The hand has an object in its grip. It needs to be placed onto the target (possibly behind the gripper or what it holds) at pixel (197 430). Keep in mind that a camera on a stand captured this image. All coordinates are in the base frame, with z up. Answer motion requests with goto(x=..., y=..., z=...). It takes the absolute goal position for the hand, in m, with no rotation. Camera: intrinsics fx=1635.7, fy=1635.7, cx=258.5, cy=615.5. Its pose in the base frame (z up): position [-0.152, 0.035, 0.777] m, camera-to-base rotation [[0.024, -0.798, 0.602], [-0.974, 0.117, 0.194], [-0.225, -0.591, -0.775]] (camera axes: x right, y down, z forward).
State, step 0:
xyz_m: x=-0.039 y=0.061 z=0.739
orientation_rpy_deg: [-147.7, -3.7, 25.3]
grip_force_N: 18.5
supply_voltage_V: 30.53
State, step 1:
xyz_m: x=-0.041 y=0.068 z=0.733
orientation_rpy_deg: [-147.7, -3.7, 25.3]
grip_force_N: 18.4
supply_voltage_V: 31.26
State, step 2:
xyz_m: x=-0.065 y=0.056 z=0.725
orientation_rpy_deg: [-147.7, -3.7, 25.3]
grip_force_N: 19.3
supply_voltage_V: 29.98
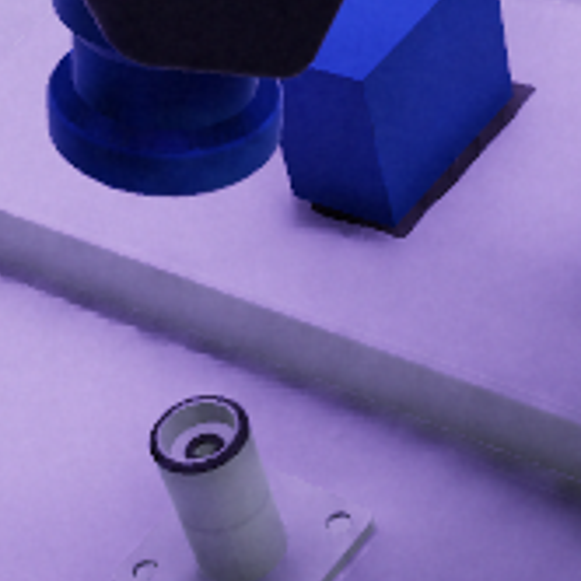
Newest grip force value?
19.3 N
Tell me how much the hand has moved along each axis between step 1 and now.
x=-0.024 y=-0.012 z=-0.008
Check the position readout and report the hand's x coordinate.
-0.065 m
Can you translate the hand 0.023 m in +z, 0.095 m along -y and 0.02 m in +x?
goto(x=-0.045, y=-0.039, z=0.748)
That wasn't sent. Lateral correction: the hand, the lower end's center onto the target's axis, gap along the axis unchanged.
goto(x=-0.061, y=0.062, z=0.725)
